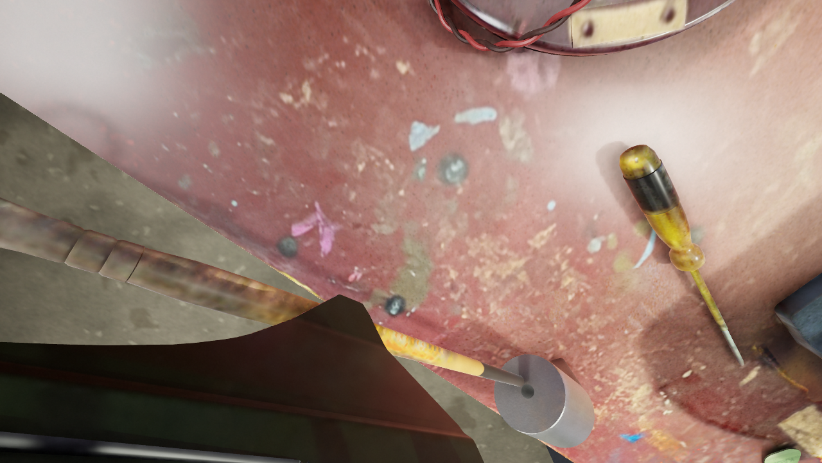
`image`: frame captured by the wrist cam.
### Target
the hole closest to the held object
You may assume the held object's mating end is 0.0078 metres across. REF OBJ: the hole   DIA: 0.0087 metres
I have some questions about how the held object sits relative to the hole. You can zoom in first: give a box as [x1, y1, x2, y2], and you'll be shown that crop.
[450, 340, 550, 440]
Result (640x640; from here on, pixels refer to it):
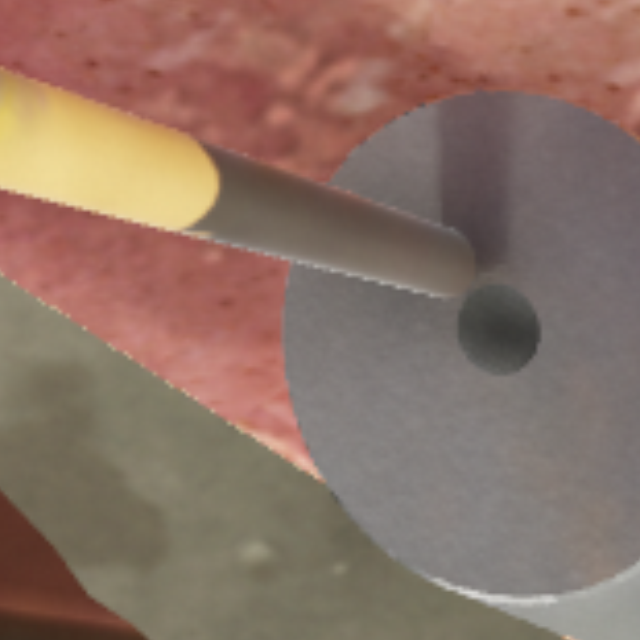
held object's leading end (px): (454, 265)
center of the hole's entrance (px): (497, 329)
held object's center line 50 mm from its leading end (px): (185, 182)
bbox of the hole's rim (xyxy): [457, 284, 539, 375]
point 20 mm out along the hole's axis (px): (412, 279)
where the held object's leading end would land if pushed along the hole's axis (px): (472, 276)
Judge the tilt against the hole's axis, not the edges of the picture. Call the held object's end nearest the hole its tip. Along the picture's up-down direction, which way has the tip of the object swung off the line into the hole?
Upward
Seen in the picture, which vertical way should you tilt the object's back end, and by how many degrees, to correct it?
Up, 7°
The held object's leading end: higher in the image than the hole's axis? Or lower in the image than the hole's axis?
higher
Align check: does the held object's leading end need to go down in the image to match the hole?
yes
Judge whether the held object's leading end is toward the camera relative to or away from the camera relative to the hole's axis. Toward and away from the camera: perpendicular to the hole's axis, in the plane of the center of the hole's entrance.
away
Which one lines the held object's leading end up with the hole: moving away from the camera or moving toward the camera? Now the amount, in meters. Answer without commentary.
toward, 0.005 m
